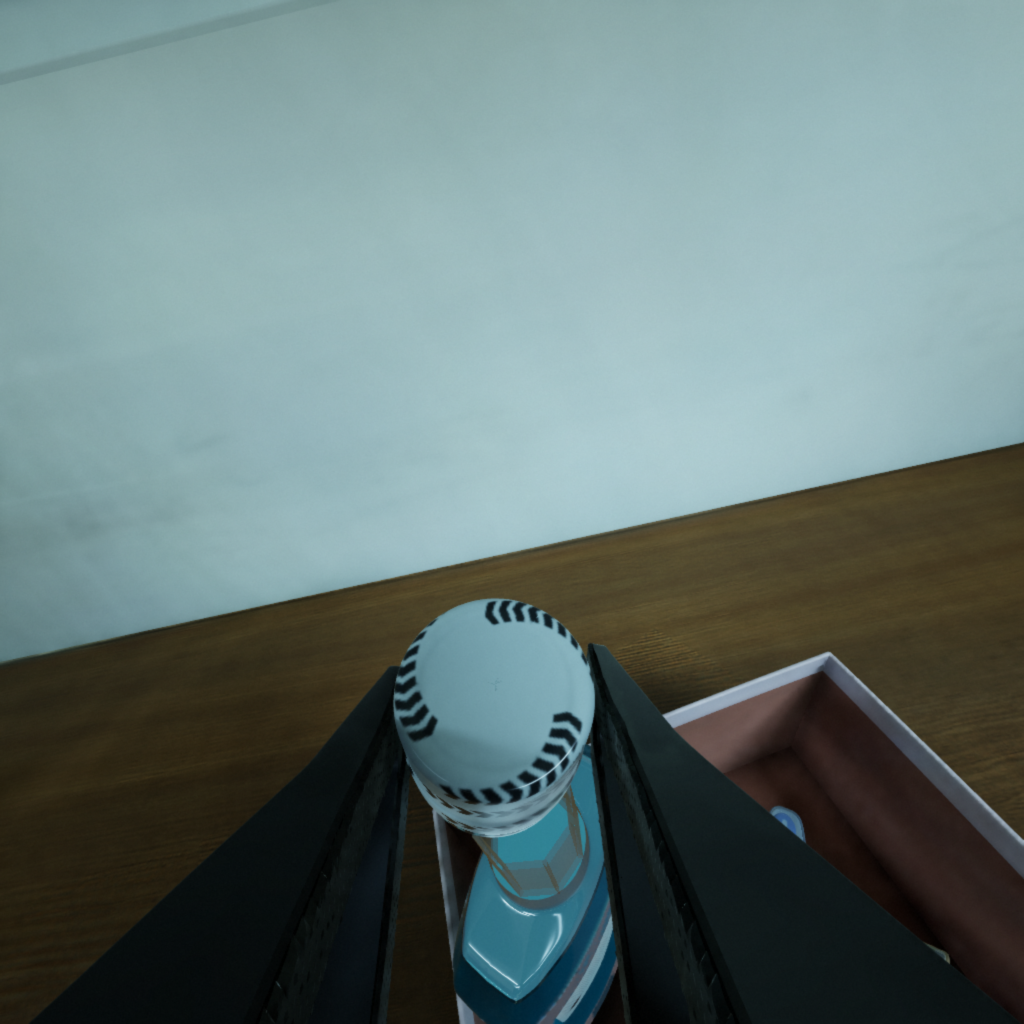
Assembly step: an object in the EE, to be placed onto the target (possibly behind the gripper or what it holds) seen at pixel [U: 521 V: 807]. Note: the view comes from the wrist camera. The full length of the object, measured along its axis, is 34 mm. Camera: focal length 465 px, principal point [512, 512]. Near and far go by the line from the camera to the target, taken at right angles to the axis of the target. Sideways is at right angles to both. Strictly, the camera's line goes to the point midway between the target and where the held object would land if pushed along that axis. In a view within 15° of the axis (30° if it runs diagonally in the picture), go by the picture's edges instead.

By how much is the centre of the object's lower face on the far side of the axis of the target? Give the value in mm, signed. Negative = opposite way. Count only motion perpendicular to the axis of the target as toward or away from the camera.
2.1

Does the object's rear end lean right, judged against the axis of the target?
Yes

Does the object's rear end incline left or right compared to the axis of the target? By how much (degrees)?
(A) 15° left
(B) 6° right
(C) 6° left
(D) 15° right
B

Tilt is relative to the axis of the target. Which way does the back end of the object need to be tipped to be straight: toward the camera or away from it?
The back end needs to be tipped away from the camera.

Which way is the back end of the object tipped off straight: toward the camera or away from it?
The back end is tipped toward the camera.
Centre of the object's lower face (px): [494, 743]
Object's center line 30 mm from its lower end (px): [494, 692]
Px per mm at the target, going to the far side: 4.4
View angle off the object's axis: 14°
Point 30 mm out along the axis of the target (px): [497, 755]
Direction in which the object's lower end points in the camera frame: [-0.03, 0.65, 0.76]
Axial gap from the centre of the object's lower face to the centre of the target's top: 30.7 mm
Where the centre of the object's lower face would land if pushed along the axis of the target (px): [519, 798]
